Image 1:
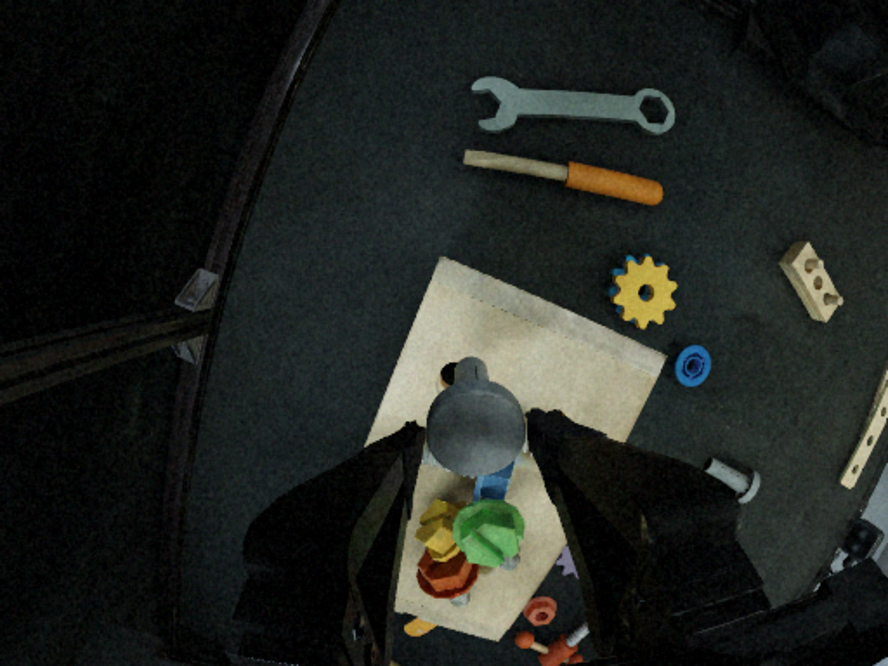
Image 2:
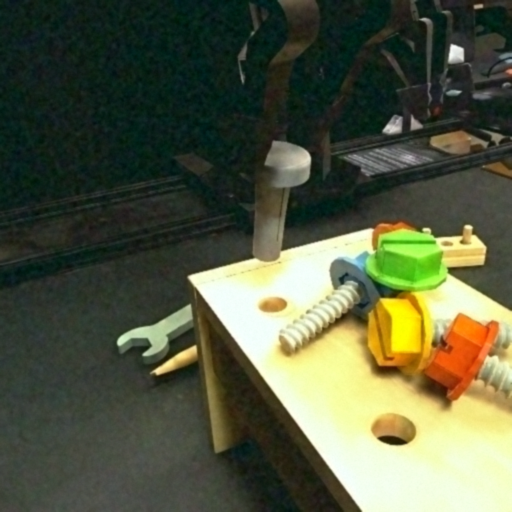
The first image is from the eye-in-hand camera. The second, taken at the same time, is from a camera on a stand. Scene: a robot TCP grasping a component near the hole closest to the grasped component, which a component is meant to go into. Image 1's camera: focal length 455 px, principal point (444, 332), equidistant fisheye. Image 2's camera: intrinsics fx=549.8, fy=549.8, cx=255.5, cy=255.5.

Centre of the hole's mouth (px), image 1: (455, 377)
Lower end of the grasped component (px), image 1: (470, 371)
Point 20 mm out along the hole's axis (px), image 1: (454, 388)
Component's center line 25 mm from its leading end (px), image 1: (473, 396)
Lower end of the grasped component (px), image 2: (266, 254)
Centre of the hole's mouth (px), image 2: (272, 304)
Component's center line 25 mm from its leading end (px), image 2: (270, 211)
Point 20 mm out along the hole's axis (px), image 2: (270, 269)
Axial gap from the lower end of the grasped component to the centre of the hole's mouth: 23.0 mm
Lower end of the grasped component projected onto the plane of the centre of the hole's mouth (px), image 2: (268, 293)
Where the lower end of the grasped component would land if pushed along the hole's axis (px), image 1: (469, 359)

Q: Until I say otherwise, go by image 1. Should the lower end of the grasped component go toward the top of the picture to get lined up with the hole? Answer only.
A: No

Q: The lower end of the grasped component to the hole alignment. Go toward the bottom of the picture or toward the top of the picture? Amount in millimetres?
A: 8.7 mm down

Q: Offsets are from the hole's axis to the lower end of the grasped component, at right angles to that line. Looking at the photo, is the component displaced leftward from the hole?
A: No

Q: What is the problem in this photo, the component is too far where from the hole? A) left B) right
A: B

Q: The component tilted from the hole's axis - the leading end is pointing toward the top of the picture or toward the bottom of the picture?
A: Up

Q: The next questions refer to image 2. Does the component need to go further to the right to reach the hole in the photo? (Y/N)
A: Y

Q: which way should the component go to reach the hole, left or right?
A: right
